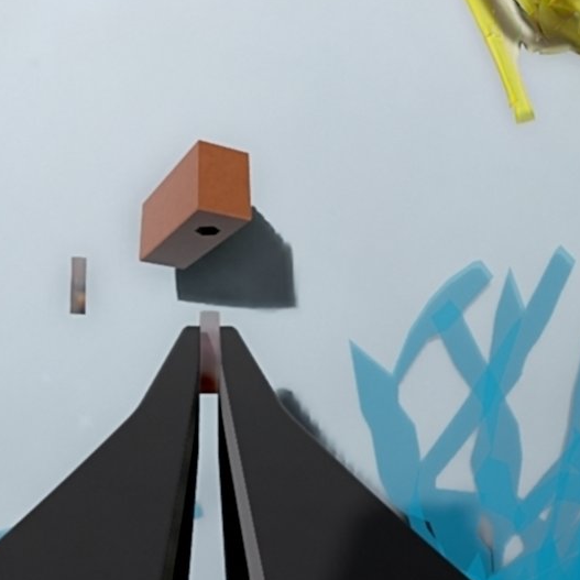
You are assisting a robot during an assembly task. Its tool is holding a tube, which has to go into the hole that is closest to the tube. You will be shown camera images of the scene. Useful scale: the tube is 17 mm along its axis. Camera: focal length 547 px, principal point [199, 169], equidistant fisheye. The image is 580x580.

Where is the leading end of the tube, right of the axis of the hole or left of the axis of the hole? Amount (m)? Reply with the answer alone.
right, 0.0005 m

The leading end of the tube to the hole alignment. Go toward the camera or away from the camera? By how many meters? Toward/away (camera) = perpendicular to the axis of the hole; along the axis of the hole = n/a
toward, 0.0023 m

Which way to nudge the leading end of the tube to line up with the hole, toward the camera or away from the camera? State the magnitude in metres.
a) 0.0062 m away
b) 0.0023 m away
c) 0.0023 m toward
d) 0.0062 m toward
c

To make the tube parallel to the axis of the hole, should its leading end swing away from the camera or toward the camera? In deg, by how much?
away, 6 degrees

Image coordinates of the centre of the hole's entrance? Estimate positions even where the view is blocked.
[207, 230]

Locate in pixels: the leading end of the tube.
[209, 312]

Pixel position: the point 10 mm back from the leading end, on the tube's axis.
[209, 360]

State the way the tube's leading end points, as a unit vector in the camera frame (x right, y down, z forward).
[0.01, -0.92, 0.40]

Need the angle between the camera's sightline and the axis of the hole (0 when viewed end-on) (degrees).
67 degrees

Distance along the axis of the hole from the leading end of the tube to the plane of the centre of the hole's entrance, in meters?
0.0173 m

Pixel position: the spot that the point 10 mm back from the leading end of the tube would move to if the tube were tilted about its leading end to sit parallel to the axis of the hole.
[209, 359]

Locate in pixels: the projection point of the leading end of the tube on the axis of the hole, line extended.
[207, 309]
